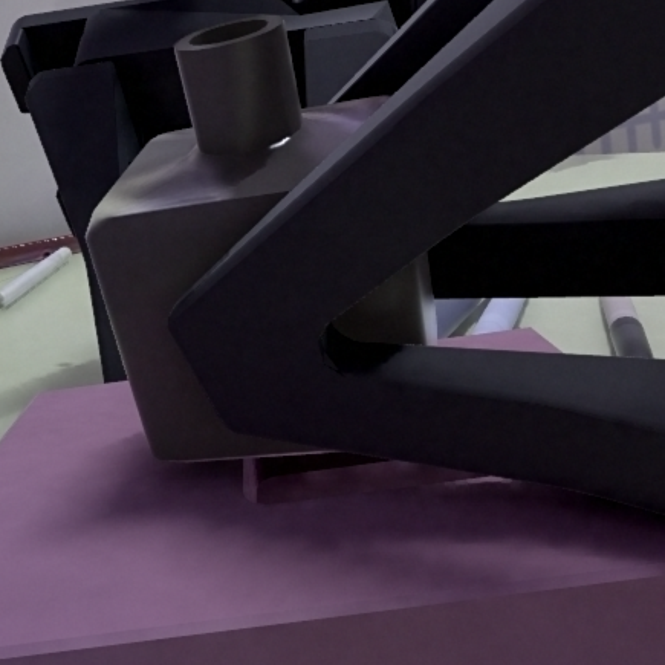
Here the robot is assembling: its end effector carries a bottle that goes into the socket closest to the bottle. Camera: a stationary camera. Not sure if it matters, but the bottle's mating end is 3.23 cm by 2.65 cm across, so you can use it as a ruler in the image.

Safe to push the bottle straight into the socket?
No. Tilt the bottle's upper end 4.6° right and 14.9° away from the camera, pivoting on its lower end. Turn it 13.5° counterclockwise, as seen from its upper end. Move the bottle 10.5 mm right and 2.3 mm toward the camera. Then push it straight in.
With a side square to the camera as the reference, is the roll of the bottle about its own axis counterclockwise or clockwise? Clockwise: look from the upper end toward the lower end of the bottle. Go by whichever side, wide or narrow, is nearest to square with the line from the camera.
clockwise
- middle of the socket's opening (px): [399, 428]
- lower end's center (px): [304, 391]
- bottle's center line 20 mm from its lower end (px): [267, 240]
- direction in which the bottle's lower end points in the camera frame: [0.23, 0.90, 0.36]
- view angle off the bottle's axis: 57.0°
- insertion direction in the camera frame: [0.14, 0.98, 0.12]
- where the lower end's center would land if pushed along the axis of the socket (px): [309, 430]
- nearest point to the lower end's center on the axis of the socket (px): [395, 387]
